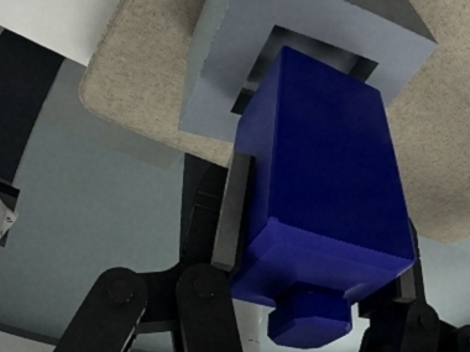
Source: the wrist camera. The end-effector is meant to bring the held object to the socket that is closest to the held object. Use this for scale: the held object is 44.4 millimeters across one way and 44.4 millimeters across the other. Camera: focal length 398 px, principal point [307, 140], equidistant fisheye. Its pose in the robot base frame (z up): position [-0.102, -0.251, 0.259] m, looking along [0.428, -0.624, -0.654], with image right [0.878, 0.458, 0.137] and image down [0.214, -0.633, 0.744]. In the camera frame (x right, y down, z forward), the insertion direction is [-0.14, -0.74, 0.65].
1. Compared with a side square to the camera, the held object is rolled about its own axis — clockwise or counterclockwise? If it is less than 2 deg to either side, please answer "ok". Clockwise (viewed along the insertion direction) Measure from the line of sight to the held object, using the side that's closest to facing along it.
Clockwise
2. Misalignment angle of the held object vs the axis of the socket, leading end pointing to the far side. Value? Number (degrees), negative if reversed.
6
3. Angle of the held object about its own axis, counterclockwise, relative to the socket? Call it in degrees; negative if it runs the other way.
-2
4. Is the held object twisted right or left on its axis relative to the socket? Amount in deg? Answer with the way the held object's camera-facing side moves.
Right, 2 deg
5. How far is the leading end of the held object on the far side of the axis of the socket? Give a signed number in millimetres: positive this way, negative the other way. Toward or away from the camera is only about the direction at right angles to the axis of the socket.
0
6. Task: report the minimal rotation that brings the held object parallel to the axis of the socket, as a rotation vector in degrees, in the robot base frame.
[1, 9, 0]
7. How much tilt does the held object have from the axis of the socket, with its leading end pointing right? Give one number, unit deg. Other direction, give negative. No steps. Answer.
7
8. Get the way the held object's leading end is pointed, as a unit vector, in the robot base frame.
[0.16, -0.02, -0.99]
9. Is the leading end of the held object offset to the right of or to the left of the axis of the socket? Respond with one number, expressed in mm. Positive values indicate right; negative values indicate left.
0
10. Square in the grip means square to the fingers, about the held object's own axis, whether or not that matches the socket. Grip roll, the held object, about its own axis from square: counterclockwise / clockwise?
Clockwise
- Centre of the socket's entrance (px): [302, 87]
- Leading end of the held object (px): [307, 106]
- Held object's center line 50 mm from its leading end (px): [307, 202]
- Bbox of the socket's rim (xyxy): [229, 23, 379, 136]
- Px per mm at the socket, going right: 2.3
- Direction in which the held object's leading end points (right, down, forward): [-0.01, -0.69, 0.73]
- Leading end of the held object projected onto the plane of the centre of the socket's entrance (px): [303, 88]
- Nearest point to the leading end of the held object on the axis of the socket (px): [306, 105]
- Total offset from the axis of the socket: 0 mm
